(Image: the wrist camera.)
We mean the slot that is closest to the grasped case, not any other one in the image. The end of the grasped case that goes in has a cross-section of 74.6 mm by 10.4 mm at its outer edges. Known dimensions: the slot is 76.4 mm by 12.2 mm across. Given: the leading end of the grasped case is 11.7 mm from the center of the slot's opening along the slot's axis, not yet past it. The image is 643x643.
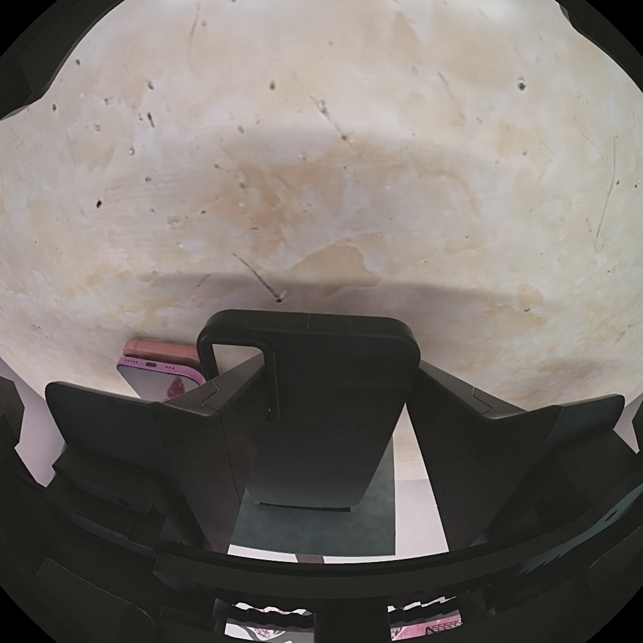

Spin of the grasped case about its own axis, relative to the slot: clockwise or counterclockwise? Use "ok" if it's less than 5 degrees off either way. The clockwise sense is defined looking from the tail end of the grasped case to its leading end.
ok

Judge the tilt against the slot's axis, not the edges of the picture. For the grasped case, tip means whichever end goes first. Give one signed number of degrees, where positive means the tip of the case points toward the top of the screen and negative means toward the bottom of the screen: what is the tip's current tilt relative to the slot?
-13

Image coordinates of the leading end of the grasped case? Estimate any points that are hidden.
(305, 500)

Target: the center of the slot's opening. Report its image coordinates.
(305, 501)

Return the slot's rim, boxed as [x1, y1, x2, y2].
[252, 487, 357, 512]

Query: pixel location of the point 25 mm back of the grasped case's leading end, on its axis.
(305, 487)

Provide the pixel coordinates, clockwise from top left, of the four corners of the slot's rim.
(254, 487), (357, 496), (357, 512), (252, 503)

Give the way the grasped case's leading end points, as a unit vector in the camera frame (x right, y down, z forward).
[-0.05, 0.82, 0.56]

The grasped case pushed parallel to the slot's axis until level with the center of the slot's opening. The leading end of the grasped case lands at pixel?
(304, 502)
